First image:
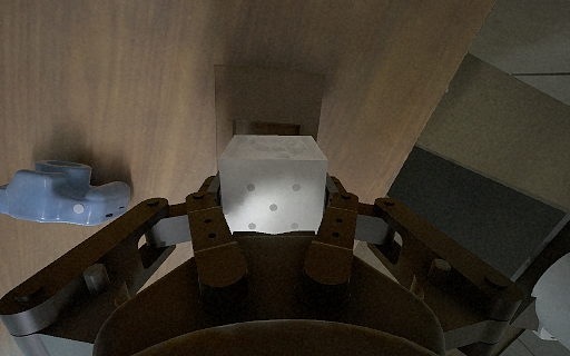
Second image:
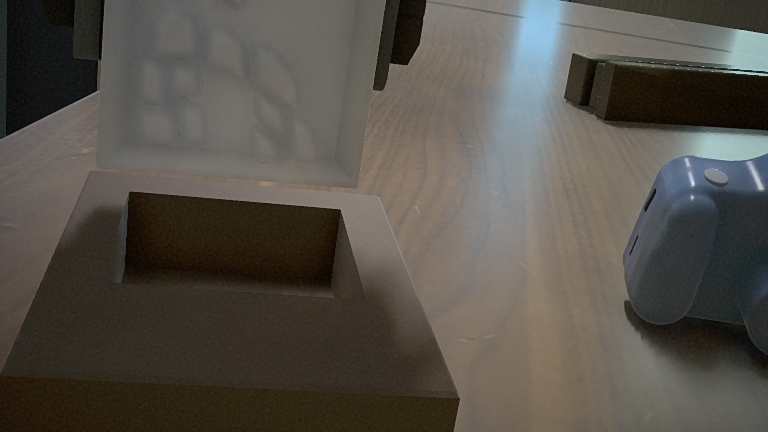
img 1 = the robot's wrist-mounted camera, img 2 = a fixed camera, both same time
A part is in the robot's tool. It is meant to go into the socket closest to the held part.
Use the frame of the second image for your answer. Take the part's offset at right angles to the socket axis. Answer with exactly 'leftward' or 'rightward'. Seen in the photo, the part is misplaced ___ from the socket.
leftward

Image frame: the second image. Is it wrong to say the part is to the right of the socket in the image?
Yes

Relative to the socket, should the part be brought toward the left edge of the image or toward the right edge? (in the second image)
It should be brought toward the right edge.

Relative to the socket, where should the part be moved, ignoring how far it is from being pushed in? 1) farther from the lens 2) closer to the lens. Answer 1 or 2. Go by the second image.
2

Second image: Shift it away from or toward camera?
Toward
